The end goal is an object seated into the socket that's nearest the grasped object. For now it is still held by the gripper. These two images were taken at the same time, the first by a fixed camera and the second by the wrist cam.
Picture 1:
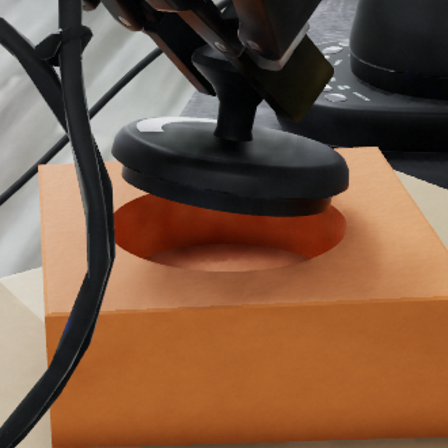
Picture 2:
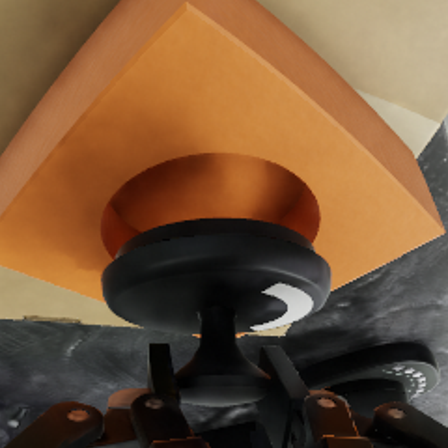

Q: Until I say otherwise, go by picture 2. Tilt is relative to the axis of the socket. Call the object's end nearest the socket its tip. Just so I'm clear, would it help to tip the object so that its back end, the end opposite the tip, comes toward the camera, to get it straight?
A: Yes

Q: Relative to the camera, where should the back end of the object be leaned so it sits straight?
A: Toward the camera

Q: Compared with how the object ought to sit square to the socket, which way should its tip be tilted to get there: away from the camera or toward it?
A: Away from the camera

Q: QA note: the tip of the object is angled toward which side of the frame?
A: Right
